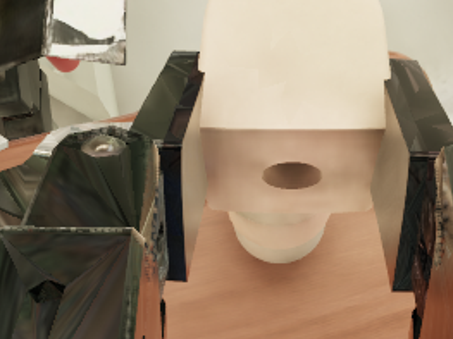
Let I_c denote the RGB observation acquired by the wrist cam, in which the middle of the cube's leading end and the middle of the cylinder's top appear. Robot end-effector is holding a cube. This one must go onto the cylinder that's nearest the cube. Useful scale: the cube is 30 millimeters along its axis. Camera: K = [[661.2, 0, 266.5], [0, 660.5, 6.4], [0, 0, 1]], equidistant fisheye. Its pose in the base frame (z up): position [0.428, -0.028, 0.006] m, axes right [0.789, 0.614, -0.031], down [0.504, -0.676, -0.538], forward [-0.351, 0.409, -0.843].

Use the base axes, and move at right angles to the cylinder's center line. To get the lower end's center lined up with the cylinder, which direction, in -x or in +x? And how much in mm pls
5 mm -x
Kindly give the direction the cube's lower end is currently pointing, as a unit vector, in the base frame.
[0.08, -0.14, -0.99]
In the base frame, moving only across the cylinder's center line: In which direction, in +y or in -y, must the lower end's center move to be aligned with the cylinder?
+y
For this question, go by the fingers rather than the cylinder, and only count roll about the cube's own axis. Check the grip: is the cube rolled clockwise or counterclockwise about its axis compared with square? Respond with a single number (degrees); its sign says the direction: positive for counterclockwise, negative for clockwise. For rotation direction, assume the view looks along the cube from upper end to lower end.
1
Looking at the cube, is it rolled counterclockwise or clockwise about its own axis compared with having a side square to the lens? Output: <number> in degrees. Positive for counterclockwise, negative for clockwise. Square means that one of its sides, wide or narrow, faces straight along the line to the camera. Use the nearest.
2
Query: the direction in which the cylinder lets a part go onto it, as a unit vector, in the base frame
[0.00, 0.00, -1.00]
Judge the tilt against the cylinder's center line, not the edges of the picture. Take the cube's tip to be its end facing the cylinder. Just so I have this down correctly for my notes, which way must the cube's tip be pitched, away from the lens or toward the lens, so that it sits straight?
Away
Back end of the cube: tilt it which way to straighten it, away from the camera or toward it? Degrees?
Toward the camera, 9°
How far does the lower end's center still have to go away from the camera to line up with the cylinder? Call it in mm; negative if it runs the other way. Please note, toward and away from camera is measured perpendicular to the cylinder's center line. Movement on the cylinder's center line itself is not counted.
5
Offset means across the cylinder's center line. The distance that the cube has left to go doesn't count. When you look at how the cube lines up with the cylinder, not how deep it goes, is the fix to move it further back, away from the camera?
Yes
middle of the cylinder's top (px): (277, 165)
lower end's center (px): (290, 148)
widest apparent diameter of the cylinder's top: 126 px
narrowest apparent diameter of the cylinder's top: 118 px
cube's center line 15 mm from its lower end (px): (292, 105)
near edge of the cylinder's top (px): (278, 226)
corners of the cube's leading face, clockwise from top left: (217, 87), (363, 89), (372, 214), (207, 212)
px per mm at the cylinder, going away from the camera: 4.1
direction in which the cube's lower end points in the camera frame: [0.01, 0.67, 0.75]
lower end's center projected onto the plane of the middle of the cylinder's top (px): (290, 185)
